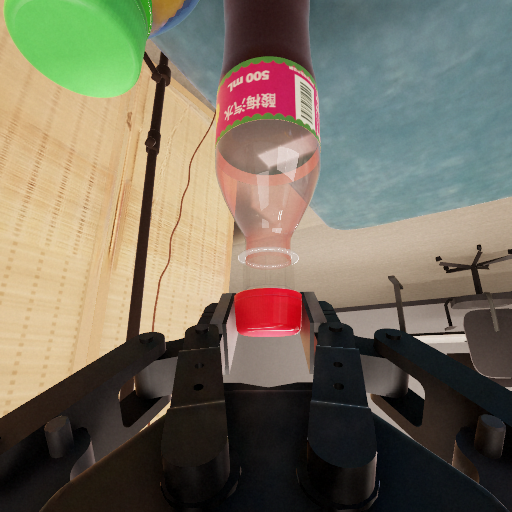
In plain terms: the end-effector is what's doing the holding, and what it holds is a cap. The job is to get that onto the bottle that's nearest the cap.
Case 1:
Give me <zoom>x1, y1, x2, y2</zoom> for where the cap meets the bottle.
<zoom>220, 250, 320, 350</zoom>
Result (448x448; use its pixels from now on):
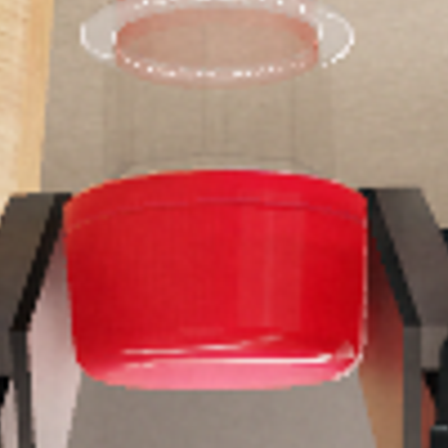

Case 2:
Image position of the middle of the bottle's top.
[217, 181]

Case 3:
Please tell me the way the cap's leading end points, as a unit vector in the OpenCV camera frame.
[-0.01, -0.94, 0.35]

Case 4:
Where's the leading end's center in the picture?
[214, 205]

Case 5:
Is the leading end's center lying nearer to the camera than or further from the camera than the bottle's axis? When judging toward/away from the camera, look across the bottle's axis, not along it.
Nearer

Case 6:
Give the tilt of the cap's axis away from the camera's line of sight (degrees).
77 degrees

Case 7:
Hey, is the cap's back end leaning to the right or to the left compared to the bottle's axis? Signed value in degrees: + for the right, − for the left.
1

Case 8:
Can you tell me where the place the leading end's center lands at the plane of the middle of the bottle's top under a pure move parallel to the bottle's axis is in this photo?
[214, 161]

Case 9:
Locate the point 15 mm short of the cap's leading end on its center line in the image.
[218, 349]

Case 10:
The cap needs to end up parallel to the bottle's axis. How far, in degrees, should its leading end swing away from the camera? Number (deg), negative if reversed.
-1
